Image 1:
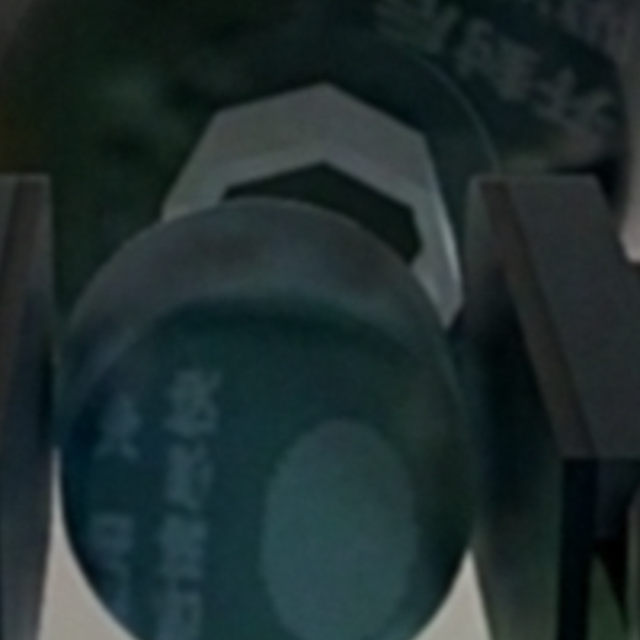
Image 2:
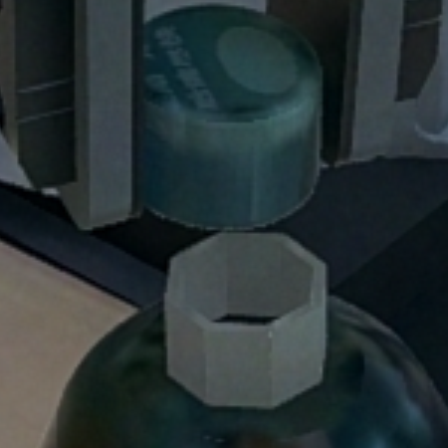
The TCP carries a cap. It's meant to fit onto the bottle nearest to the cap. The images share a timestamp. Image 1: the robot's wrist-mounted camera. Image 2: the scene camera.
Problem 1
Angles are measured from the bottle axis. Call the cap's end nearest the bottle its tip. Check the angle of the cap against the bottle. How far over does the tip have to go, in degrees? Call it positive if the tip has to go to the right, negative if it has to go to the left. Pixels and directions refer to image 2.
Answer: +3°
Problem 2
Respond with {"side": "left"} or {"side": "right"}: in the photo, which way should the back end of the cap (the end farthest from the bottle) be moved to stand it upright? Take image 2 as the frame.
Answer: {"side": "left"}
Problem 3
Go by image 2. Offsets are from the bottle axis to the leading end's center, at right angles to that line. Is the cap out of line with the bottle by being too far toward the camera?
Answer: Yes
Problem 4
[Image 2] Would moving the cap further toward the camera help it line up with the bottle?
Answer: No
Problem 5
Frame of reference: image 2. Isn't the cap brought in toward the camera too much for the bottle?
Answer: Yes
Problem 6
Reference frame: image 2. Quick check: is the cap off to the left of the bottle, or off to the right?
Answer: It's off to the left.
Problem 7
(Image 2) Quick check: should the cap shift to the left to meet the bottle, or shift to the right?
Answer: It should shift to the right.
